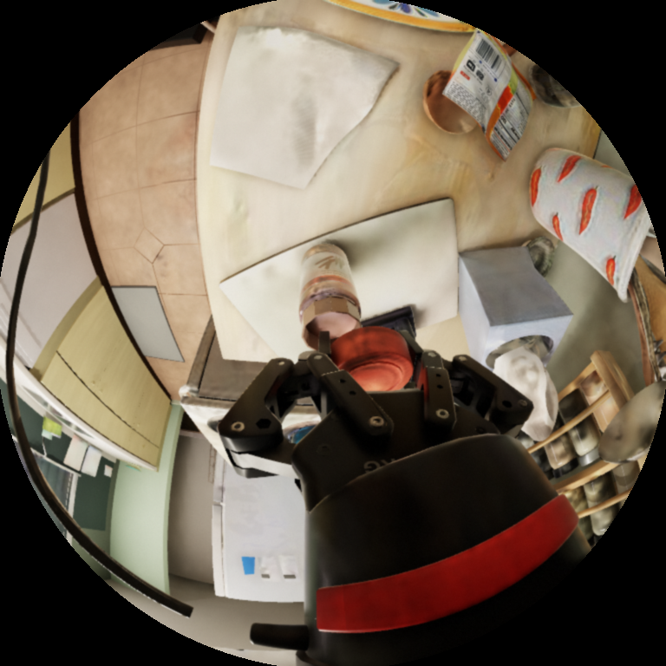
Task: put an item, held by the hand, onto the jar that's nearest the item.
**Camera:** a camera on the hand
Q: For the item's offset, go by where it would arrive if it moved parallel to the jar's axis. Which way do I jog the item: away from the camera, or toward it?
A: away
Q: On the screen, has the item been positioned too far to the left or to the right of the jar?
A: It has been positioned too far to the right.
